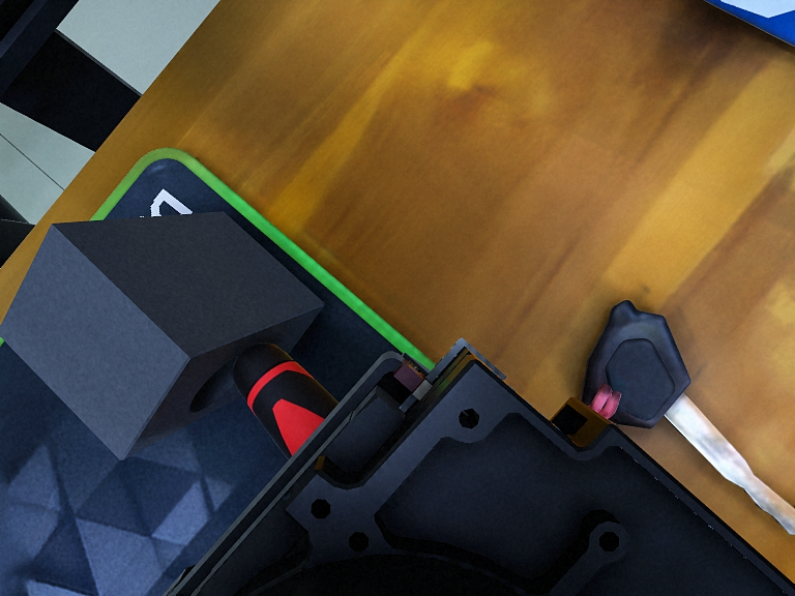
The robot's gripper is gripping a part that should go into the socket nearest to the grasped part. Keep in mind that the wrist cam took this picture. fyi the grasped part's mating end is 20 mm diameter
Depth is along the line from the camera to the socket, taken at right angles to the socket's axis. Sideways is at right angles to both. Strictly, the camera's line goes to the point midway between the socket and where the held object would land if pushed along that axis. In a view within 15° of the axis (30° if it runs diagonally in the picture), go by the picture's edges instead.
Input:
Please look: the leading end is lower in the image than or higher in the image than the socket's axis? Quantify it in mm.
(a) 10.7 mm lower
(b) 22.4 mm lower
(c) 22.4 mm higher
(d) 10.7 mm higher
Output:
d
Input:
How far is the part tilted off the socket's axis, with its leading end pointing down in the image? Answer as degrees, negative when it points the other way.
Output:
-5
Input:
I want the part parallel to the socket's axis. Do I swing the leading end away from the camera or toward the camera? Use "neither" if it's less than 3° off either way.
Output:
toward
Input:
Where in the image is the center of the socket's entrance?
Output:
(221, 381)
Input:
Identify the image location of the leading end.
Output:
(247, 355)
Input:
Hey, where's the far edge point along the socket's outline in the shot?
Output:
(229, 388)
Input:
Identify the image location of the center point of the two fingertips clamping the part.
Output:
(393, 498)
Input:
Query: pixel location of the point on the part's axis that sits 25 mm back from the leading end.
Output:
(300, 415)
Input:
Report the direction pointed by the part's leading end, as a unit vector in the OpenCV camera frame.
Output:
[-0.67, -0.63, 0.39]
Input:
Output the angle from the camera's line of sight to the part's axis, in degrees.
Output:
61°
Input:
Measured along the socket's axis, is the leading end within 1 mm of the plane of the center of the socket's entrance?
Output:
yes
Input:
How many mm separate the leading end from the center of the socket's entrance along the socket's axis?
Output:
0.9 mm
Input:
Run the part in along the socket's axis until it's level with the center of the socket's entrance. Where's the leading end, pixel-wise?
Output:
(245, 353)
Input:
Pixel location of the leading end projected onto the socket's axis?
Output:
(223, 383)
